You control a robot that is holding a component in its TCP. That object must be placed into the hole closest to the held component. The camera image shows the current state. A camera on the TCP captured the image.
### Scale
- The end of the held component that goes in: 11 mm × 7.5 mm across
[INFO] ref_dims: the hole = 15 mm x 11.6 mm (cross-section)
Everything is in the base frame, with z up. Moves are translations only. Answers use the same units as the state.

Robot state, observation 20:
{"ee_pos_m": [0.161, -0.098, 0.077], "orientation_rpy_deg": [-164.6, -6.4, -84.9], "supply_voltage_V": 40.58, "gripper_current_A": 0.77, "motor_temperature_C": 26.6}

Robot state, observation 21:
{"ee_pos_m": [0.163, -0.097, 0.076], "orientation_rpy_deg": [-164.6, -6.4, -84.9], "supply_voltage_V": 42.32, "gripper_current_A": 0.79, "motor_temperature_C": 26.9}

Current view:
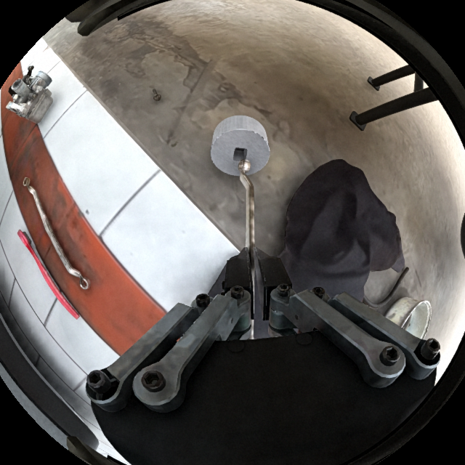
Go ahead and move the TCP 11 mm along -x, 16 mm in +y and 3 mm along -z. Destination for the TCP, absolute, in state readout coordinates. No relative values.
[0.152, -0.081, 0.073]
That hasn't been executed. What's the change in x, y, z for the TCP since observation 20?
[0.002, 0.001, -0.001]
